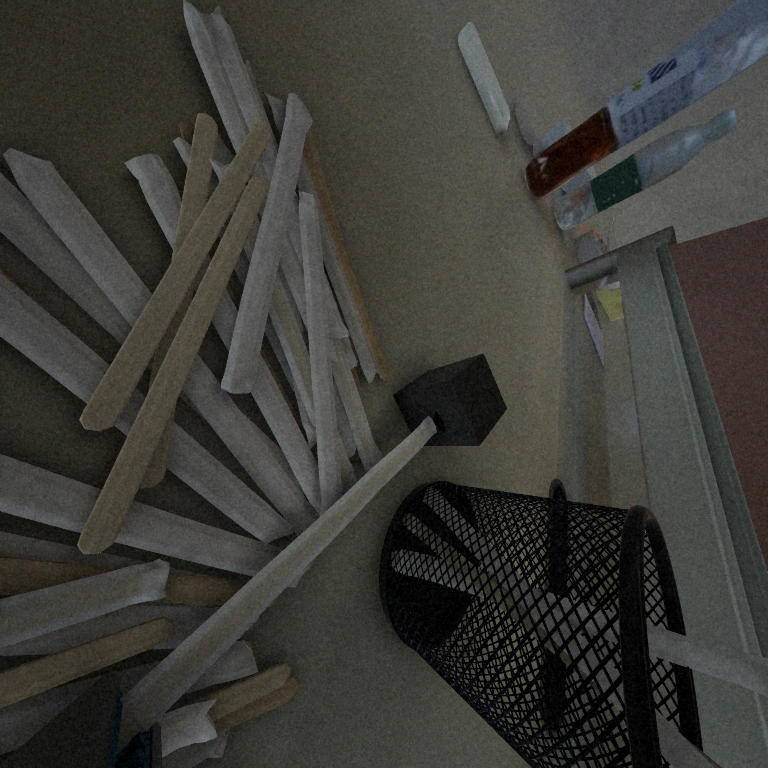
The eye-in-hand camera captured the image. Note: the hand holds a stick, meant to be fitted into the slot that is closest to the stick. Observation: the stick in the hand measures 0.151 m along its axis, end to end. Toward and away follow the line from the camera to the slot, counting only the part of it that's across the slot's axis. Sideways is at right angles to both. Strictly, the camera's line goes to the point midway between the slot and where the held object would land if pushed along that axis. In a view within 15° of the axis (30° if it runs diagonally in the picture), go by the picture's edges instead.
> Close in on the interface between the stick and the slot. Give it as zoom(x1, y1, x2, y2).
zoom(350, 390, 450, 490)
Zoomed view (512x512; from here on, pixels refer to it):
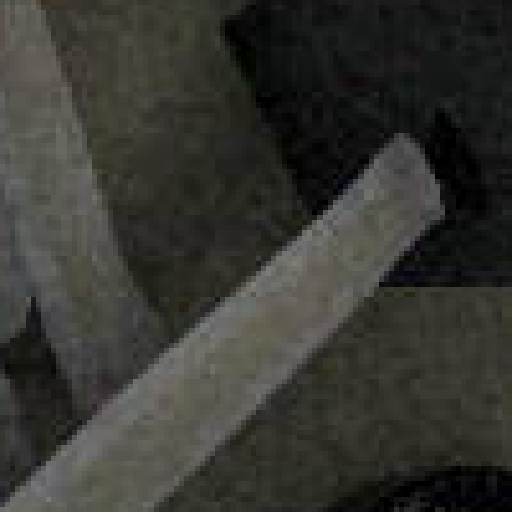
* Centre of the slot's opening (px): (458, 163)
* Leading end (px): (425, 171)
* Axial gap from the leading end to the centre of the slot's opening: 1 mm
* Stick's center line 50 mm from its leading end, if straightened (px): (97, 483)
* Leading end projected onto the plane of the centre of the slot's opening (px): (430, 166)
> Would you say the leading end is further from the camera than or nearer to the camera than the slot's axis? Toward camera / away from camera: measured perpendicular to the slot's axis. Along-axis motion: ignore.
Further
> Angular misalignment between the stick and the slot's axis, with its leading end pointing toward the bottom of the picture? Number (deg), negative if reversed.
0
